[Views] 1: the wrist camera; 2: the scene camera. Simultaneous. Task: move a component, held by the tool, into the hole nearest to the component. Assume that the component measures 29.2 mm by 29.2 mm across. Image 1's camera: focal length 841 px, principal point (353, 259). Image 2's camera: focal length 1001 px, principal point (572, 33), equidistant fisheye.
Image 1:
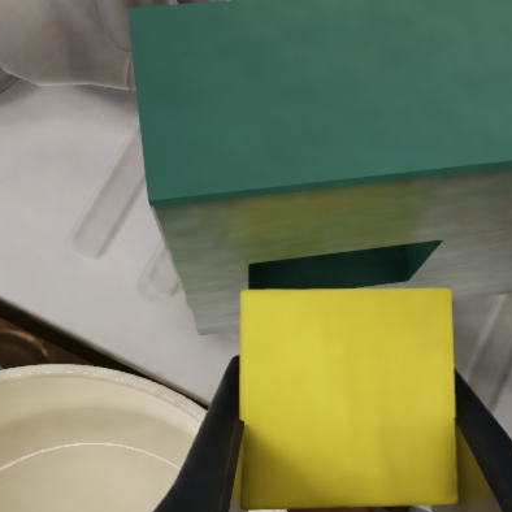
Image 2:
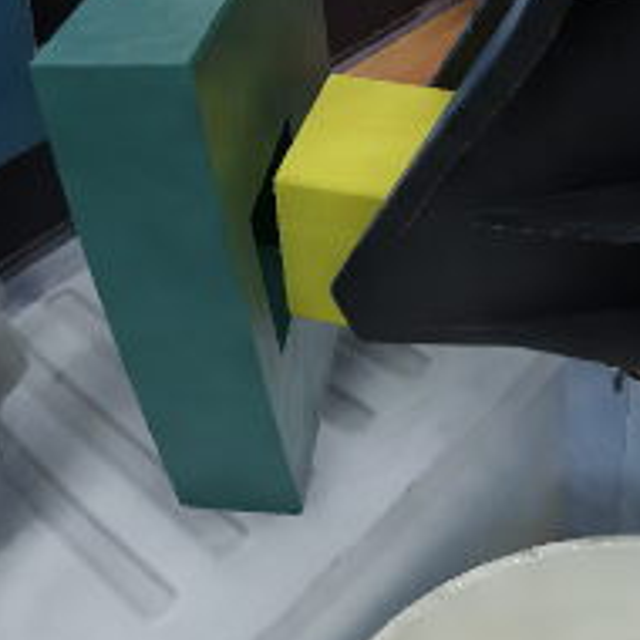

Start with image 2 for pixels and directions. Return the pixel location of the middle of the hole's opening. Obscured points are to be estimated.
(283, 234)
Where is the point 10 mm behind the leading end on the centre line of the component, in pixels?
(366, 202)
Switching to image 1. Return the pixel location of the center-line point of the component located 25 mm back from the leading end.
(342, 465)
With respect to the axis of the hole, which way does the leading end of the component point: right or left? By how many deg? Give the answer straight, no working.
right, 8°
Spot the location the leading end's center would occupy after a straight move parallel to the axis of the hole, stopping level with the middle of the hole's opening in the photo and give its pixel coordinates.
(334, 260)
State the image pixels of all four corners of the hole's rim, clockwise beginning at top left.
(248, 263), (444, 239), (408, 281), (248, 302)
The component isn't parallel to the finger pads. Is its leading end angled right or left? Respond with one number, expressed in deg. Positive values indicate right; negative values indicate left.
0
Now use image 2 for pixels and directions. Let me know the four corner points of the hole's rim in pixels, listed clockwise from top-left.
(288, 114), (310, 246), (281, 357), (249, 218)
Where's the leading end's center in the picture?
(308, 193)
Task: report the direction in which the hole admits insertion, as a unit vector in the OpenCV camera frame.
[-1.00, 0.01, -0.04]
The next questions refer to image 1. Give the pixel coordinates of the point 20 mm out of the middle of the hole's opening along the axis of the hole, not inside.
(356, 392)
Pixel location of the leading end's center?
(340, 298)
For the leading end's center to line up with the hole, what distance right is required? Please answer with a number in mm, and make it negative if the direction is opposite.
0
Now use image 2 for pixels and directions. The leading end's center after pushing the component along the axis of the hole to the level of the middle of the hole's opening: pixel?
(272, 192)
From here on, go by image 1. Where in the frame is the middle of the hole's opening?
(337, 273)
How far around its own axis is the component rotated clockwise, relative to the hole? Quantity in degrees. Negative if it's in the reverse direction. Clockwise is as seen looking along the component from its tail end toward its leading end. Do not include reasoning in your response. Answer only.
-3
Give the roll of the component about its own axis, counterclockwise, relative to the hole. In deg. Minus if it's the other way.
3
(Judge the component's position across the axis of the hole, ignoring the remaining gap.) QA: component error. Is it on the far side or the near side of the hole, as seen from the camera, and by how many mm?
Near side, 10 mm
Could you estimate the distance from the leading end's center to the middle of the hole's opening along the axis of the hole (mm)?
6 mm
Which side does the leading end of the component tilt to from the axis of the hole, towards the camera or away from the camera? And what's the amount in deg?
towards, 4°
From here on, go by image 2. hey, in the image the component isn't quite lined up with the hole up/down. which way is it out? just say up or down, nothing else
up
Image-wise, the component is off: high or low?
High
